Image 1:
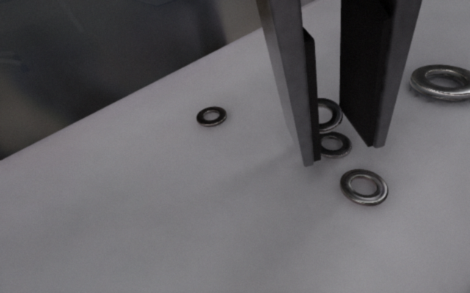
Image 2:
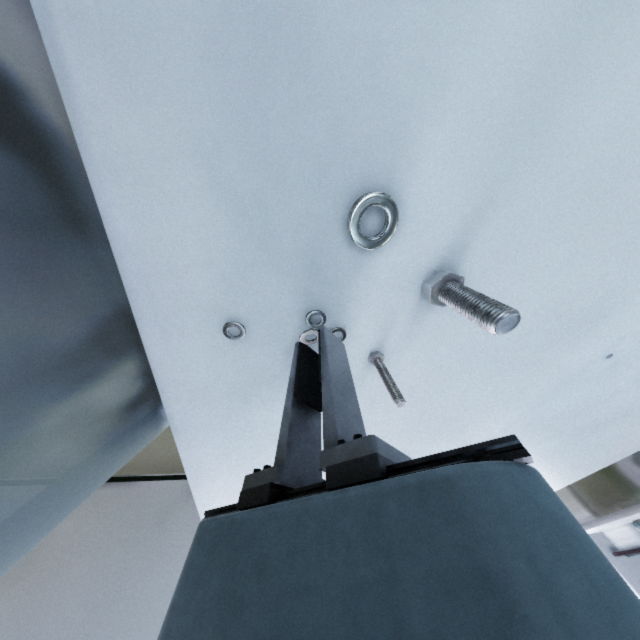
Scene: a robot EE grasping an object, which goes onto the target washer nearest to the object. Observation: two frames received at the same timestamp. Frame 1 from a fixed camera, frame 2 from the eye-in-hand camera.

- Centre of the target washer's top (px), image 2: [315, 320]
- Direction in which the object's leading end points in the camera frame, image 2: [-0.18, -0.74, 0.65]

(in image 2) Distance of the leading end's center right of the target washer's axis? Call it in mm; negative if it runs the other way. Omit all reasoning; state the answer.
-7

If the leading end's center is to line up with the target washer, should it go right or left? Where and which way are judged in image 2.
Right
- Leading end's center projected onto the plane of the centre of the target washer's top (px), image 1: [316, 144]
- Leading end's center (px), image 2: [310, 336]

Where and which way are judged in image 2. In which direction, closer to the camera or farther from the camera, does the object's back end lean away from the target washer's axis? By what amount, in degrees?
17.6° farther
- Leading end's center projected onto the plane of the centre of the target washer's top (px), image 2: [309, 324]
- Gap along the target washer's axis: 18 mm
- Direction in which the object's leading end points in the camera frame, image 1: [0.22, 0.49, 0.85]
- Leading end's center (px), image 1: [320, 116]

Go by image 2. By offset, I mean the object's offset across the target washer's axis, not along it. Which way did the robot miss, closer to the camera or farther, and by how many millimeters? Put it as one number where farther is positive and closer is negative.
+4 mm
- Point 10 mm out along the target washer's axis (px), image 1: [334, 128]
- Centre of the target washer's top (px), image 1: [331, 143]

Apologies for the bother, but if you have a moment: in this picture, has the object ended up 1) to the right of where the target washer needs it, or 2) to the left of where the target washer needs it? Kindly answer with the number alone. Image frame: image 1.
2
